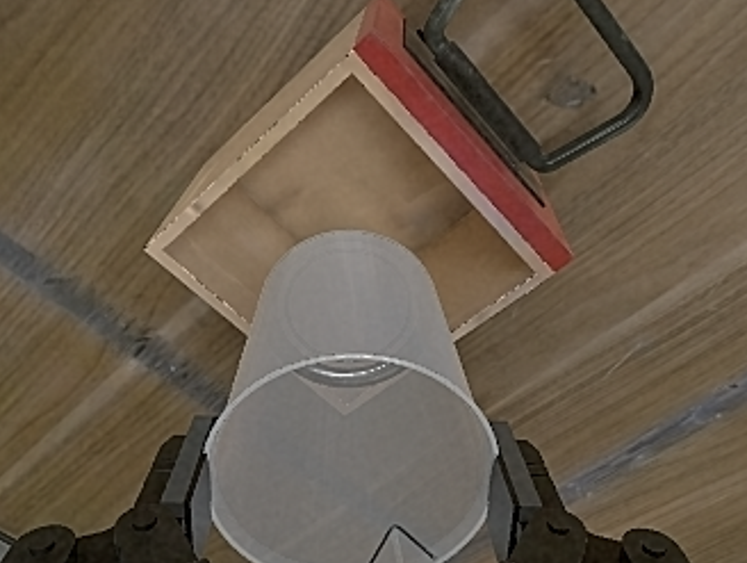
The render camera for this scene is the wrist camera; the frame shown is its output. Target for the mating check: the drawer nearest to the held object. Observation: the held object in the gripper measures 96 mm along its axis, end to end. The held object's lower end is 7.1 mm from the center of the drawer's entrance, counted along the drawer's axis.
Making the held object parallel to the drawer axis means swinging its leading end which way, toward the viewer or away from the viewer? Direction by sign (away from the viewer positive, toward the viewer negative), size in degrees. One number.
-7
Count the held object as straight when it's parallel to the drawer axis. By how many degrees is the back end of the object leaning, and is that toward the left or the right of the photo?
4°, toward the right.
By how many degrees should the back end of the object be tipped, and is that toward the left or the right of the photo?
4°, toward the left.
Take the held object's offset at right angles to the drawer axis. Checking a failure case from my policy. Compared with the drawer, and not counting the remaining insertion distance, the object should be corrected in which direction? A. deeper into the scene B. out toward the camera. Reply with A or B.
B
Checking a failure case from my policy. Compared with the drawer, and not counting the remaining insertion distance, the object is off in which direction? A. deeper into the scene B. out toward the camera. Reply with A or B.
A
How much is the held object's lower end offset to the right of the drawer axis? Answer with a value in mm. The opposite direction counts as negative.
2.5
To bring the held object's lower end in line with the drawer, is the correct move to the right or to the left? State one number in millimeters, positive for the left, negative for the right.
2.5
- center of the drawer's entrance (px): (348, 262)
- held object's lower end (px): (348, 305)
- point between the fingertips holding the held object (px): (351, 444)
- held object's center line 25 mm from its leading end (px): (349, 338)
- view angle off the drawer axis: 30°
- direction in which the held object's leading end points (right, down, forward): [-0.05, -0.40, 0.91]
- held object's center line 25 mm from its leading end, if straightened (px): (343, 345)
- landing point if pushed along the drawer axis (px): (350, 295)
